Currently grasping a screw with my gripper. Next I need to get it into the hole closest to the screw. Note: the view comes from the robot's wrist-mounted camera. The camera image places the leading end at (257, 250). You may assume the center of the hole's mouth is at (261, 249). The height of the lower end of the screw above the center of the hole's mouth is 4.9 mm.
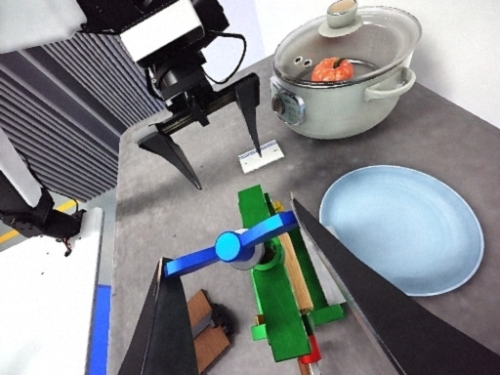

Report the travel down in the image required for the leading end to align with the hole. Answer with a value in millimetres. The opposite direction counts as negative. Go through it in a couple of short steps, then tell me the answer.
Leading end at (257, 250), hole at (261, 249)
Gap along the axis ≈ 4.9 mm
Pushed straight in, it lands at (259, 252)
Its miss has a component of 2.0 px down in the image
Scale that way ≈ 1.36 px/mm
Offset = 2.0 / 1.36 = 1.5 mm
So: -1.5

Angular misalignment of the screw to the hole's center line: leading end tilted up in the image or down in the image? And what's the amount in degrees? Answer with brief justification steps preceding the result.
Leading end at (257, 250)
50 mm back along its center line: (229, 246)
If it were straight, that would be at (233, 228)
The difference has a component of 17.3 px down in the image
At about 1.93 px/mm, that's 17.3 / 1.93 = 9.0 mm
Its rear end leans asin(9.0 / 50) = 10° that way, so its leading end points up in the image
So: up, 10°

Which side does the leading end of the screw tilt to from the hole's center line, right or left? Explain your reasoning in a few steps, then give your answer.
Leading end at (257, 250)
50 mm back along its center line: (229, 246)
If it were straight, that would be at (233, 228)
The difference has a component of 3.5 px left
At about 1.83 px/mm, that's 3.5 / 1.83 = 1.9 mm
Its rear end leans asin(1.9 / 50) = 2° that way, so its leading end points right
So: right
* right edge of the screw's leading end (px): (265, 249)
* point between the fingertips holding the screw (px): (227, 231)
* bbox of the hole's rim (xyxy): [249, 236, 275, 263]
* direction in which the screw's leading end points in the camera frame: [0.31, 0.32, 0.89]
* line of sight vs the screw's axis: 16°
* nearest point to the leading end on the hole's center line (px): (260, 248)
